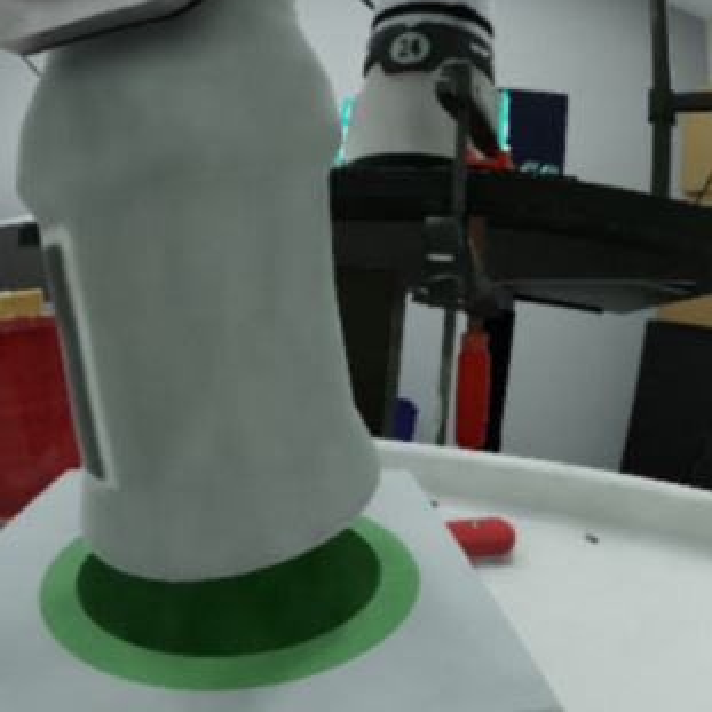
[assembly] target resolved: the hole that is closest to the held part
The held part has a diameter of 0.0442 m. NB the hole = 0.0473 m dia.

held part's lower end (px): [228, 485]

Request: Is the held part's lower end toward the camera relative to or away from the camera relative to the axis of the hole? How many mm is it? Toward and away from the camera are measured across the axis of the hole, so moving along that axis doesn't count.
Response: 0.2 mm away
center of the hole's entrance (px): [227, 561]
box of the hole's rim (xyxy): [77, 504, 380, 657]

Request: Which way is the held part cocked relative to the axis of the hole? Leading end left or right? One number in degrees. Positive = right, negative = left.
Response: 9

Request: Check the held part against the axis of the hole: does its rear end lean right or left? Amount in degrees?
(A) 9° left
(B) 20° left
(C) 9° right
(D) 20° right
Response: A
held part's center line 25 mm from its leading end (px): [197, 314]
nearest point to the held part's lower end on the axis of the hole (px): [223, 485]
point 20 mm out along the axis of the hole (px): [222, 433]
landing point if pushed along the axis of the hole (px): [231, 560]

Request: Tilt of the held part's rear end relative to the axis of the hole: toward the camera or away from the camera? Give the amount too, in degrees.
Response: 8° toward

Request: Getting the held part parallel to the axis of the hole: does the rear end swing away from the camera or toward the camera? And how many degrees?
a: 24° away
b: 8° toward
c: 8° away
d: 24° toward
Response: c
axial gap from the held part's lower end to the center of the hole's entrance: 12.2 mm
